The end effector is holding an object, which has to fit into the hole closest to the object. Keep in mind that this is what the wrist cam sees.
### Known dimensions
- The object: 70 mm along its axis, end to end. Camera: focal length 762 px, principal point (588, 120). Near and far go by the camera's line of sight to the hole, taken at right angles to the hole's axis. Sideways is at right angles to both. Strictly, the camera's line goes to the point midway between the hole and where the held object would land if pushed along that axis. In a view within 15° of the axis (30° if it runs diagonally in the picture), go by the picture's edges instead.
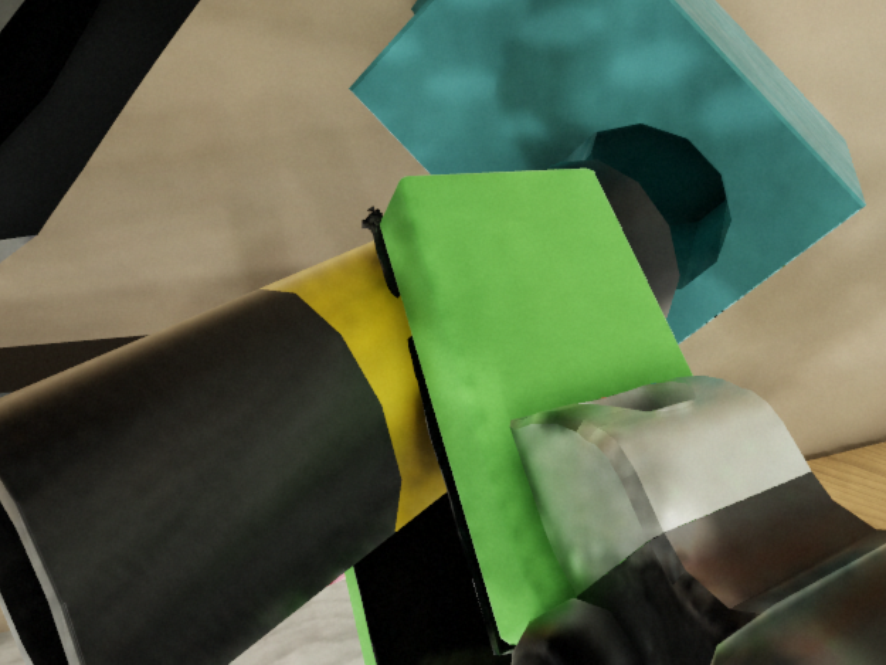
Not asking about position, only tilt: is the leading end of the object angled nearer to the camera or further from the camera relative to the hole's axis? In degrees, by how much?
Nearer, 12.2°
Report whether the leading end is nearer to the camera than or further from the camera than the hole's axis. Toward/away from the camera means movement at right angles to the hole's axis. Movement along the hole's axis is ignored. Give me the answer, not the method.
Further
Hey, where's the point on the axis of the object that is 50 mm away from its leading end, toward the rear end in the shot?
(273, 440)
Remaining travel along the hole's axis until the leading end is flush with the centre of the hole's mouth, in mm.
8.7 mm
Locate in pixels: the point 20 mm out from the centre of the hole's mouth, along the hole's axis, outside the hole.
(612, 268)
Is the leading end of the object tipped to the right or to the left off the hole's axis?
Right
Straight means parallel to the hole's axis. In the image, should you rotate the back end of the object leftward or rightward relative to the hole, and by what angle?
Rightward, 21.6°
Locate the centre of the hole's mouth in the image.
(638, 211)
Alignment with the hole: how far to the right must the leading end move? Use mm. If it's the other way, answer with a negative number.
2.7
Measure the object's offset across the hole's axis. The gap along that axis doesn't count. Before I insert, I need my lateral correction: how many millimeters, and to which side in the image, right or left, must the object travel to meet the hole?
2.7 mm, right
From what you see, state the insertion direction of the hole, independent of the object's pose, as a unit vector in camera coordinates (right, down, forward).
[0.23, -0.25, 0.94]
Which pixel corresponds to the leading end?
(599, 248)
